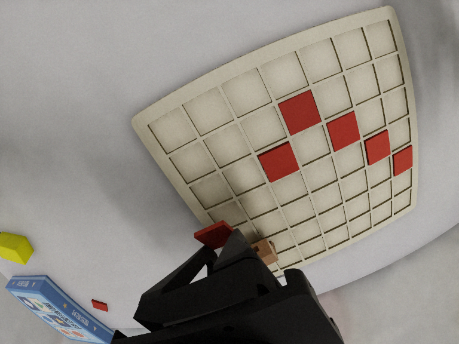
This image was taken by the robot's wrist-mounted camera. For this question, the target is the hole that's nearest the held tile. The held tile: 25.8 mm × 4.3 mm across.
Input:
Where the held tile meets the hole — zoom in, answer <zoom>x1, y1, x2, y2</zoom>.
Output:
<zoom>180, 190, 280, 290</zoom>
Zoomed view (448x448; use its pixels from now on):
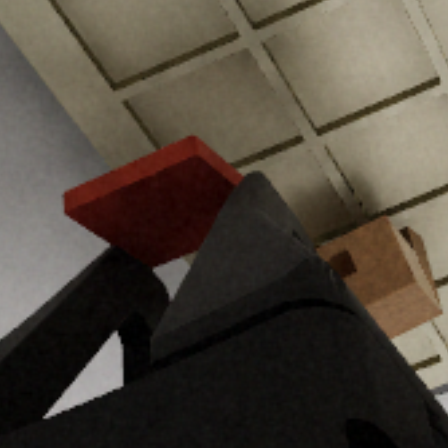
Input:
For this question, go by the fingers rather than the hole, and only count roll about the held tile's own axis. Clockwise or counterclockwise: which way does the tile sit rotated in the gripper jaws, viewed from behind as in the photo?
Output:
Clockwise
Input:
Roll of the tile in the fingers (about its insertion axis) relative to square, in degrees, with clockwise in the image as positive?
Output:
6°
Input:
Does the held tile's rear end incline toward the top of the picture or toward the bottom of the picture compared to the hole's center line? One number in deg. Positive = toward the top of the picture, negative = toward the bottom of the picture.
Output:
4
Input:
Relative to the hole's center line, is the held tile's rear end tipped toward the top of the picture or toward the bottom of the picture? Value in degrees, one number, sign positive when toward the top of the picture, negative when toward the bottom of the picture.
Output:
4
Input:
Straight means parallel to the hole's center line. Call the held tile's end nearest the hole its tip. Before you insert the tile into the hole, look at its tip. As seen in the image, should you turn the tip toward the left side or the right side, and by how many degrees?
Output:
The left side, 7 degrees
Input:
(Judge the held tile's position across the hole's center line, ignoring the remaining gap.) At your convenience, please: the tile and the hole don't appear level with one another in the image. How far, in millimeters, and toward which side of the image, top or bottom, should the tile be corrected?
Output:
Toward the bottom, 2 mm
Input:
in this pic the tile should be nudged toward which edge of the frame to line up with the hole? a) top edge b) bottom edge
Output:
b
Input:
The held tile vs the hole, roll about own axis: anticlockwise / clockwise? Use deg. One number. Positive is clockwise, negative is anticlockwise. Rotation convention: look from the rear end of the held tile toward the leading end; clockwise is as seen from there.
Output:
7
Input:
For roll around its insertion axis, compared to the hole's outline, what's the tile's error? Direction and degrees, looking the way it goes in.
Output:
Clockwise 7°
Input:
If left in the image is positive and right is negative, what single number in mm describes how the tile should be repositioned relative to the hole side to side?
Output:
-5 mm
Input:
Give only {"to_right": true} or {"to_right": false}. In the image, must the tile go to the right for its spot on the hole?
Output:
{"to_right": true}
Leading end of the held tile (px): [209, 235]
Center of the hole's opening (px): [291, 289]
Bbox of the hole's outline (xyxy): [226, 248, 357, 329]
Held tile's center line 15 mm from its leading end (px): [163, 201]
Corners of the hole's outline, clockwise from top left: [226, 305], [347, 248], [357, 271], [234, 329]
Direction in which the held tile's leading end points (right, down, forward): [0.50, 0.59, 0.63]
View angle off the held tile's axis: 39°
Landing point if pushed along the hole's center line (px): [266, 281]
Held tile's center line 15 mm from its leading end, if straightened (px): [172, 205]
